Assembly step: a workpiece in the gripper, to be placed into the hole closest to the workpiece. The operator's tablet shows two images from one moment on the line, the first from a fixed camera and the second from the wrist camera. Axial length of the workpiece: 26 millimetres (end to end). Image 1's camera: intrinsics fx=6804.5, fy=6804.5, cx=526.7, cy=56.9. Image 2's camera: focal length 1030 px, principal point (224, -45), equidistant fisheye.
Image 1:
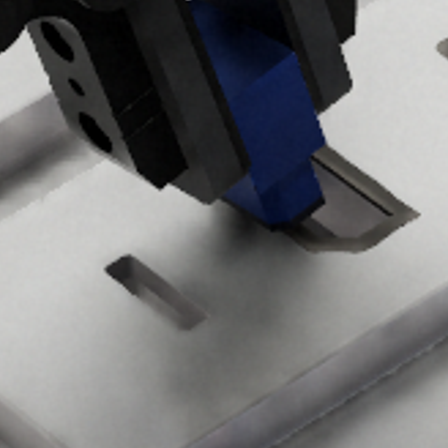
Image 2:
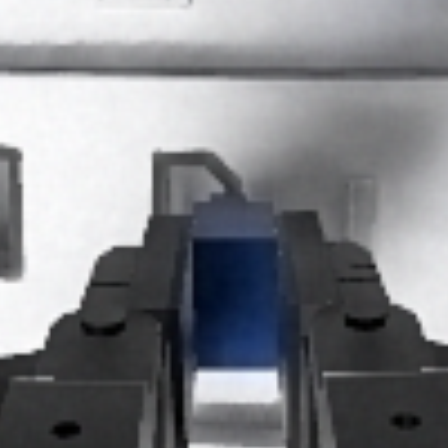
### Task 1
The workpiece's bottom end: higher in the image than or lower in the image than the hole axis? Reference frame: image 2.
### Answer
lower
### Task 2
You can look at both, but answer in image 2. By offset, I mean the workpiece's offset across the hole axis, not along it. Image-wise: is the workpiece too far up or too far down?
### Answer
Too far down
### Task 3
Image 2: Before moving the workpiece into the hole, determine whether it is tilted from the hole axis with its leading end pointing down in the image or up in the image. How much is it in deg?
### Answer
up, 9 degrees
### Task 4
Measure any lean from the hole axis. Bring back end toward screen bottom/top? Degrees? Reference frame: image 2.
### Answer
Toward screen top, 9°
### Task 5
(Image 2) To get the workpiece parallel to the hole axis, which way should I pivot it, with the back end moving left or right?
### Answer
left
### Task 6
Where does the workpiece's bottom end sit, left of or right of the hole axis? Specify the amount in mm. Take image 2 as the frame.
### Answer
right, 7 mm
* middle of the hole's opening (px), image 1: (318, 197)
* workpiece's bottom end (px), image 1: (265, 196)
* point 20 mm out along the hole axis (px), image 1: (312, 82)
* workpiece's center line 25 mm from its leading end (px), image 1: (212, 55)
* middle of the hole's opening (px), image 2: (196, 221)
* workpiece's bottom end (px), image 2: (233, 240)
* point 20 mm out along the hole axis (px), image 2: (169, 246)
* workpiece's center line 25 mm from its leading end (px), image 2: (234, 303)
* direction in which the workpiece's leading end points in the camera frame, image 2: [0.00, -0.09, 1.00]
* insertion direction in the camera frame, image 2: [0.17, 0.07, 0.98]
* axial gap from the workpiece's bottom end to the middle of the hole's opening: 3 mm
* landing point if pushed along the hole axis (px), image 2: (236, 237)
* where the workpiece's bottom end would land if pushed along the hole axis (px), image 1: (266, 212)
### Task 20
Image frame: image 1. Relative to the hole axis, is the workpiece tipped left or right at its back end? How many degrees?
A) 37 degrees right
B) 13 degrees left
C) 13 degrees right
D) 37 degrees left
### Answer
B
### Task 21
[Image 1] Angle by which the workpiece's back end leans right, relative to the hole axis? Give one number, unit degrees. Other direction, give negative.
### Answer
-13
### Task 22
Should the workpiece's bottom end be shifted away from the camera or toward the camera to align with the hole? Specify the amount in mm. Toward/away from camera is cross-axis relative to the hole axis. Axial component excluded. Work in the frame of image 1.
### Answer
away, 2 mm
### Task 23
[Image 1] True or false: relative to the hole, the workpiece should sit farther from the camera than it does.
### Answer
True
